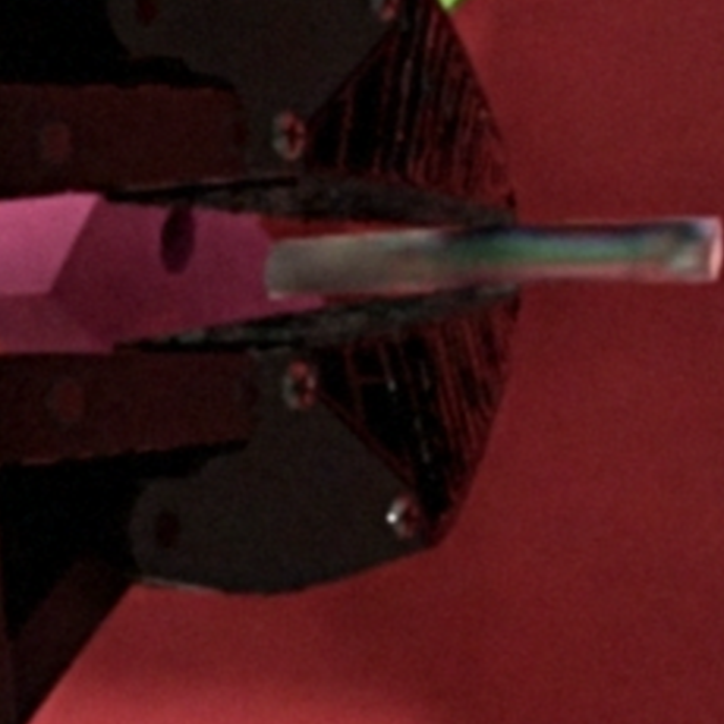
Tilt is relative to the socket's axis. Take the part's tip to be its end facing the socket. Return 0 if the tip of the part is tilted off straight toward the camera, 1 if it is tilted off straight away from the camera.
0
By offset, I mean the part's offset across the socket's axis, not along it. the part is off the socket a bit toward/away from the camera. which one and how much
toward, 1.7 mm
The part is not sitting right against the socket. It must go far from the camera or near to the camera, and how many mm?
Far from the camera, by 1.7 mm.
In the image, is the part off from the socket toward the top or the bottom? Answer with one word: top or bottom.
bottom
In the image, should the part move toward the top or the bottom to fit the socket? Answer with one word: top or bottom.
top
